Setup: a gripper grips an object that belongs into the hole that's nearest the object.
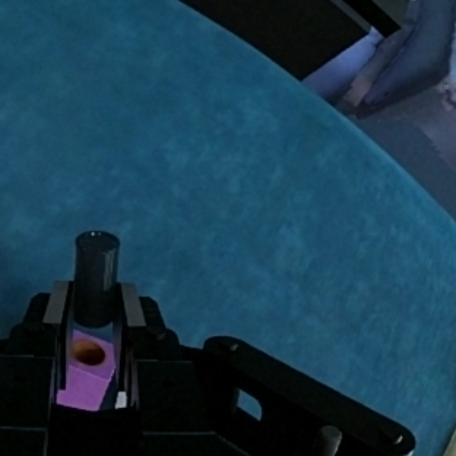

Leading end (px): [92, 315]
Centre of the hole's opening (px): [88, 352]
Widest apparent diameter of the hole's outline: 35 px
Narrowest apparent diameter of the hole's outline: 23 px
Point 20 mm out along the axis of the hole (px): [99, 319]
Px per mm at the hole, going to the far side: 1.4
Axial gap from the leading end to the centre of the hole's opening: 0.036 m
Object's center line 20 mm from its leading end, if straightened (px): [107, 270]
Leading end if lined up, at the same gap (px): [109, 288]
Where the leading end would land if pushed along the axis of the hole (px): [71, 382]
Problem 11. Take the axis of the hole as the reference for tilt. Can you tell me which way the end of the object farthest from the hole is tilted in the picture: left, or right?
Left
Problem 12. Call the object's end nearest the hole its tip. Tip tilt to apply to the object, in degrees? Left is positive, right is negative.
+10.8°
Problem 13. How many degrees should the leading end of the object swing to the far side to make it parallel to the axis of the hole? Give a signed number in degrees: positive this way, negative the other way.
-3.3
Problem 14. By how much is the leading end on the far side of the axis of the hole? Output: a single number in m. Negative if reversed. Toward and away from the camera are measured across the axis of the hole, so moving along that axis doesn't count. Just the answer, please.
-0.022
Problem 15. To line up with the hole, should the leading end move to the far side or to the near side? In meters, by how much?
Far side, 0.022 m
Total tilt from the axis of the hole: 11.3°
